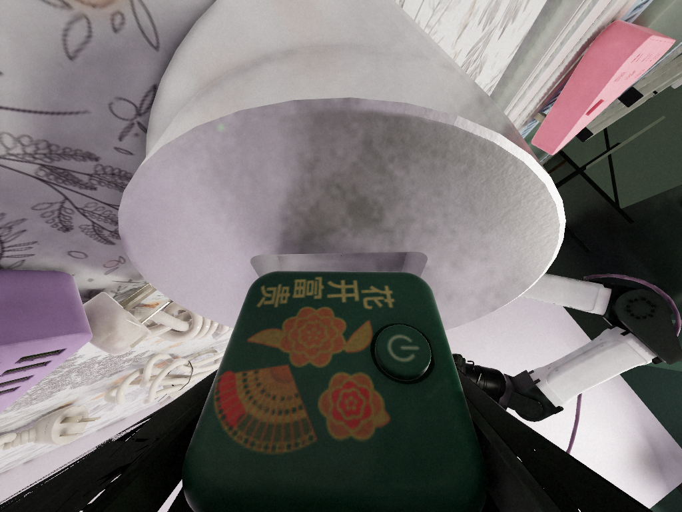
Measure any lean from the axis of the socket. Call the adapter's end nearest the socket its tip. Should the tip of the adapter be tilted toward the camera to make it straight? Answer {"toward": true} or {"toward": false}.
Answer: {"toward": true}

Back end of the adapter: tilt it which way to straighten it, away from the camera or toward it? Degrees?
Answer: Away from the camera, 13°

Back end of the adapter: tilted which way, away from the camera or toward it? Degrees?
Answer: Toward the camera, 13°
